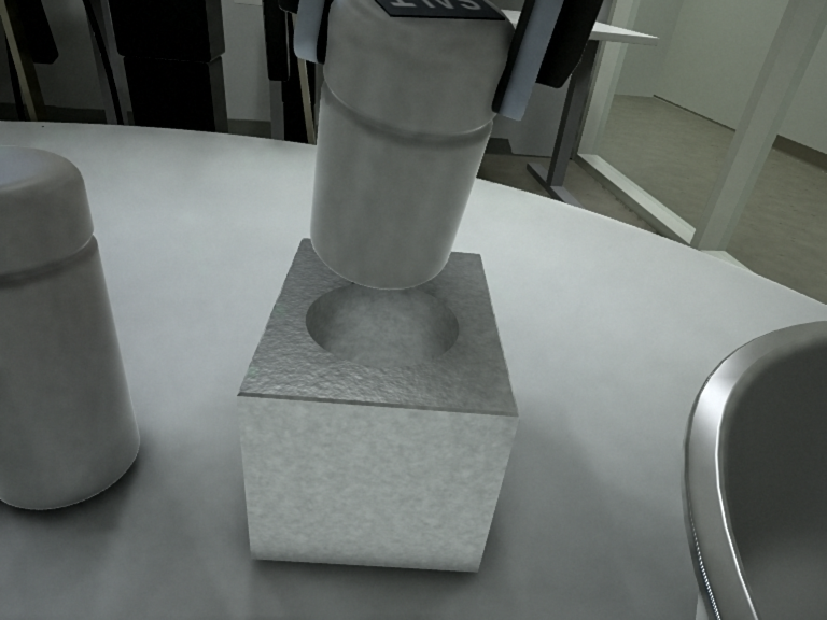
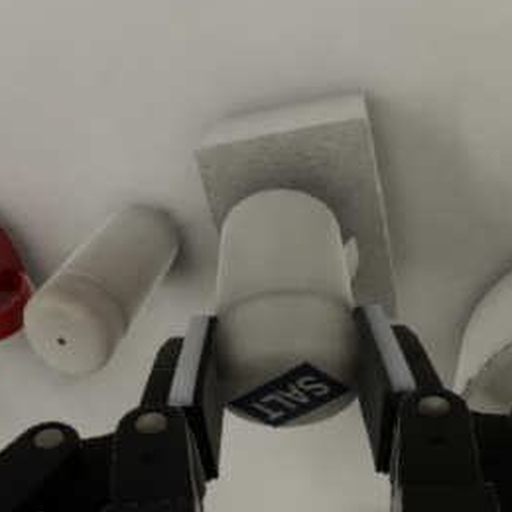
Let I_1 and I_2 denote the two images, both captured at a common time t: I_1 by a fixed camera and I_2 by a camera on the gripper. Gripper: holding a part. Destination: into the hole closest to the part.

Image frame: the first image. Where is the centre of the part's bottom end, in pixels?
[379, 244]
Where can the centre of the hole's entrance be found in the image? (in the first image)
[383, 320]
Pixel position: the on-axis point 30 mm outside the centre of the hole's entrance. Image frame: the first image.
[392, 207]
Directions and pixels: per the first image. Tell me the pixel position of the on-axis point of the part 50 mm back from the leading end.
[418, 54]
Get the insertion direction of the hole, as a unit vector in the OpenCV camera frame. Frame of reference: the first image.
[-0.10, 0.85, 0.52]
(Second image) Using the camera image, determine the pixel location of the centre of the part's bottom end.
[280, 233]
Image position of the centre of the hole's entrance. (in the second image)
[302, 257]
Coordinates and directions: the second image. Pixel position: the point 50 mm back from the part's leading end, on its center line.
[286, 362]
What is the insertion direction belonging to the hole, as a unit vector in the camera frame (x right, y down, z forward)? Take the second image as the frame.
[0.11, -0.37, 0.92]
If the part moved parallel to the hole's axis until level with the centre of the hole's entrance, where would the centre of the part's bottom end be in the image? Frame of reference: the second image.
[285, 216]
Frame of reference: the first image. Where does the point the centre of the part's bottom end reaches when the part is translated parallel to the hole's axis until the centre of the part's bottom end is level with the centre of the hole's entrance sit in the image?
[376, 287]
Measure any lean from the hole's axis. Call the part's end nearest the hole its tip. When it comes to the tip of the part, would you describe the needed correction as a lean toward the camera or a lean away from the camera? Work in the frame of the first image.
Toward
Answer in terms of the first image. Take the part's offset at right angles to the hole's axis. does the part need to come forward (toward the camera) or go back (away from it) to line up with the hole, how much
forward, 16.2 mm
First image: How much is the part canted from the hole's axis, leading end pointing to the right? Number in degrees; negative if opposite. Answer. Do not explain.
-5.7
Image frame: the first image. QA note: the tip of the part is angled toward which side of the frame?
Left
